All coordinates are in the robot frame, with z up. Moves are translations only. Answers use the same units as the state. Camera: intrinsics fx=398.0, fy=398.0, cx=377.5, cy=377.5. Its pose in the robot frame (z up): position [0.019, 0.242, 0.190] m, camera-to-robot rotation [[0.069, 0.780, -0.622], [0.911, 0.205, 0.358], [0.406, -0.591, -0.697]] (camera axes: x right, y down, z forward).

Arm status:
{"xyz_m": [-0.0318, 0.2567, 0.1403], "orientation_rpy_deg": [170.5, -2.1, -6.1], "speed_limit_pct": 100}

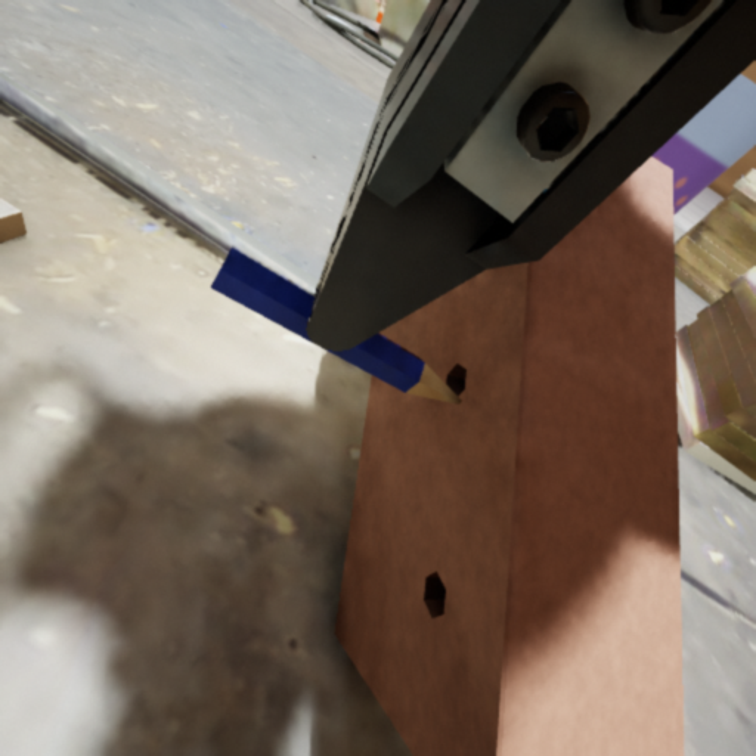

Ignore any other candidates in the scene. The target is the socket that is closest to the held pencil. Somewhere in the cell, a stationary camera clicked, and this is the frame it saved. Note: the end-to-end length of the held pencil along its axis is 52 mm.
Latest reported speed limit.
100%
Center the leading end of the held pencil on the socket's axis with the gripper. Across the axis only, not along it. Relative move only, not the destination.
[-0.0079, 0.0000, -0.0026]
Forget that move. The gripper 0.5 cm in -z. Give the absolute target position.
[-0.0318, 0.2567, 0.1353]
